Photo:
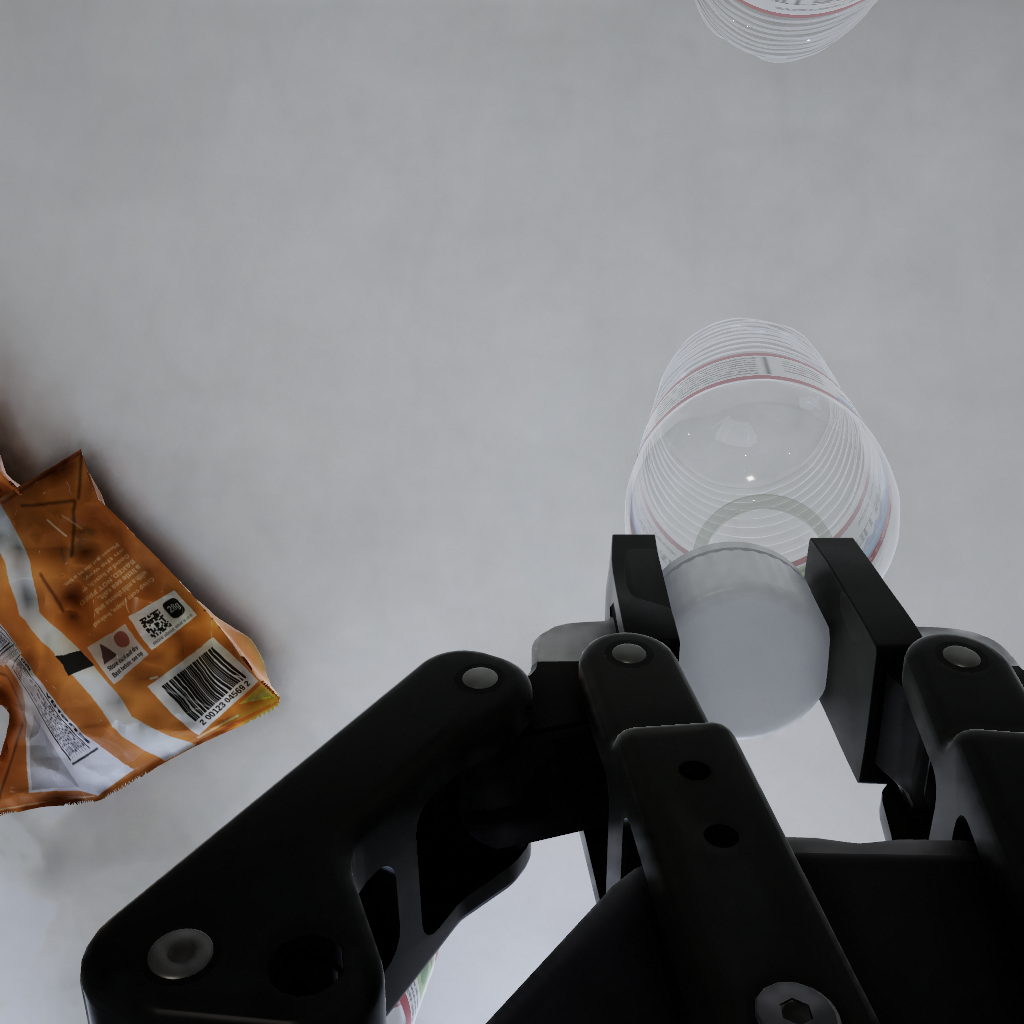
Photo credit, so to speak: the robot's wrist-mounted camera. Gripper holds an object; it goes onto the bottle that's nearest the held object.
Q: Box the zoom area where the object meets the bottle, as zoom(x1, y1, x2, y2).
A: zoom(530, 340, 930, 740)
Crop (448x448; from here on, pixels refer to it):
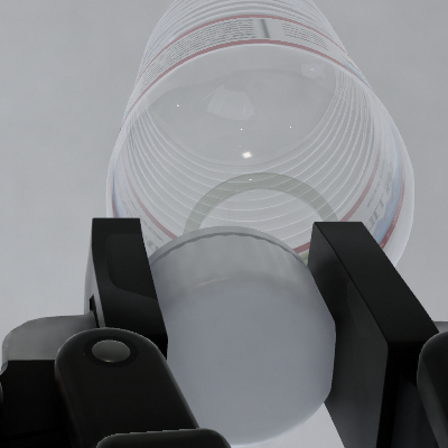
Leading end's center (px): (220, 313)
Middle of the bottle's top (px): (261, 251)
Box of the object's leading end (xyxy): [123, 226, 317, 394]
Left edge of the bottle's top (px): (180, 257)
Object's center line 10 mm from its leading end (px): (232, 347)
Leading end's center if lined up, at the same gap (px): (276, 358)
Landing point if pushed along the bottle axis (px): (217, 215)
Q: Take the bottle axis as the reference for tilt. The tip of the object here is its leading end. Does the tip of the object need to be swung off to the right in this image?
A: Yes.
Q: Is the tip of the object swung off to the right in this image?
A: No.
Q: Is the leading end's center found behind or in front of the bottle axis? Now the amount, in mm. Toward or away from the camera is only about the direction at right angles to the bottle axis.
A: In front, 7.7 mm
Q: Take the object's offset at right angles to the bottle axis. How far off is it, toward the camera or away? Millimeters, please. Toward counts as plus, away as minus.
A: +7.7 mm
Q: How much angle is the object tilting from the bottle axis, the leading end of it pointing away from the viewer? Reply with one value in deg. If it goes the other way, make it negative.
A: -6
